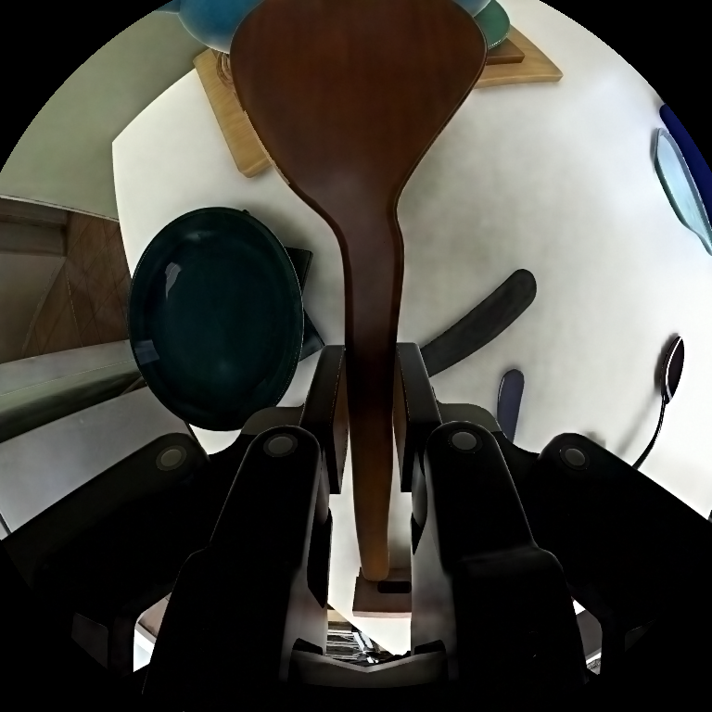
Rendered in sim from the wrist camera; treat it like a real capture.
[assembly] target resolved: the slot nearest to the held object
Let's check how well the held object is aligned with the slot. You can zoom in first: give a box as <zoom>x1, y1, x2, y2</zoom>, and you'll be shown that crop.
<zoom>320, 520, 430, 630</zoom>
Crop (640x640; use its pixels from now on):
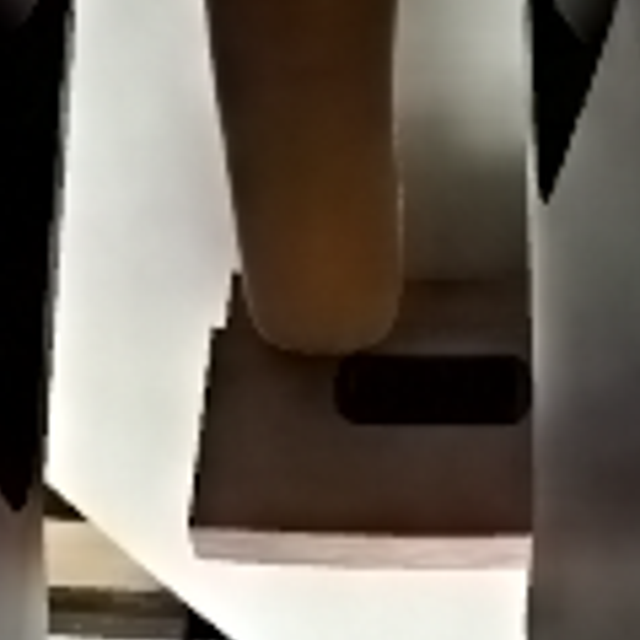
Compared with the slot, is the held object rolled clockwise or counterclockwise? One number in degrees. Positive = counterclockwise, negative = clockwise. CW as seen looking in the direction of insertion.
3
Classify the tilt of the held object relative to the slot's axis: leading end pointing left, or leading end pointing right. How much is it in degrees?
0°
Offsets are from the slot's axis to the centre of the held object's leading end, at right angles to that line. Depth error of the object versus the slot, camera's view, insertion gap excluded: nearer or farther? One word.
farther
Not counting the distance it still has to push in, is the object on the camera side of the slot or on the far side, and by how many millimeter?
On the far side, 6.2 mm.
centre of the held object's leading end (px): x=322, y=336
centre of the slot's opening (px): x=433, y=390
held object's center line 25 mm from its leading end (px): x=323, y=275
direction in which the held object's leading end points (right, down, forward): [0.05, 0.90, 0.43]
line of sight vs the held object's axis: 18°
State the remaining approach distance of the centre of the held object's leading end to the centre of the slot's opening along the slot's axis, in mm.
Can't tell exactly from this far: roughly 0 to 3 mm. A closer look would settle it.
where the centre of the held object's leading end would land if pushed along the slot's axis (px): x=322, y=337
